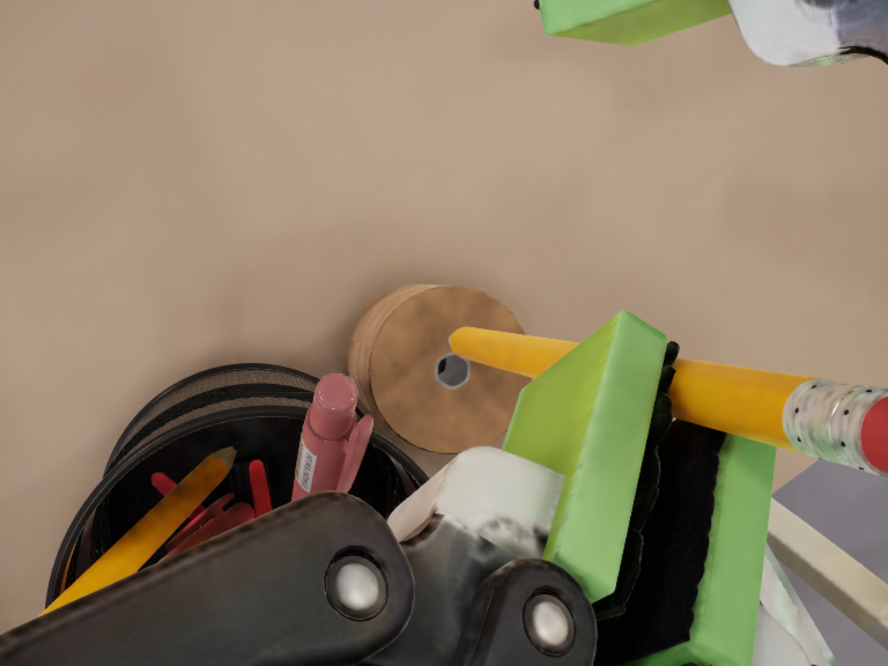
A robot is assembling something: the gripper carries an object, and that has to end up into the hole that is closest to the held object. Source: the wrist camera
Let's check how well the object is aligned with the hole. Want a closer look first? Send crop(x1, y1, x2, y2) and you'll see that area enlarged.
crop(350, 260, 520, 430)
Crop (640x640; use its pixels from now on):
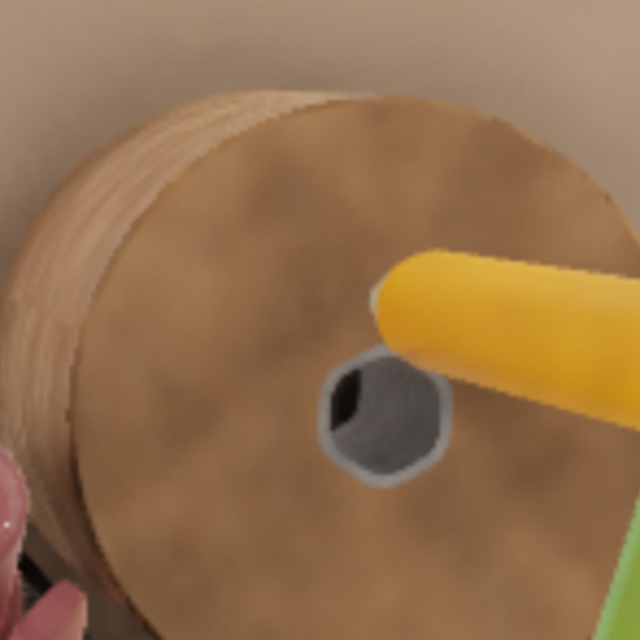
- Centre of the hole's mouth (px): (385, 415)
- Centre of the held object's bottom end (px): (372, 297)
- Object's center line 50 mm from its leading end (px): (563, 337)
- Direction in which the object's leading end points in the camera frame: [-0.20, -0.04, 0.98]
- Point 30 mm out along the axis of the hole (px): (496, 460)
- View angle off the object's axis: 12 deg
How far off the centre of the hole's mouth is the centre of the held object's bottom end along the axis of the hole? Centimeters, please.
Hard to tell from nearly end-on: roughly 0.00 to 2.70 cm. A side view would settle it.
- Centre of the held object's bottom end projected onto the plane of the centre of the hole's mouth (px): (360, 294)
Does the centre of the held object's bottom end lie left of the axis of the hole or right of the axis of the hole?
Left
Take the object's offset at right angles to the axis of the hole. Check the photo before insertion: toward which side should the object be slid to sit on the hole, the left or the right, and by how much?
The right, 1.7 mm
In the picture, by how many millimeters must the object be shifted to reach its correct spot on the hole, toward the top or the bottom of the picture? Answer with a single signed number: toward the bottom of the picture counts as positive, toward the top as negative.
+8.3 mm
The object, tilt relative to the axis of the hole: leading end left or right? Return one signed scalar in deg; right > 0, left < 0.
1
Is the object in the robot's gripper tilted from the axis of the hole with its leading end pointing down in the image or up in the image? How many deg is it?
Down, 1 deg
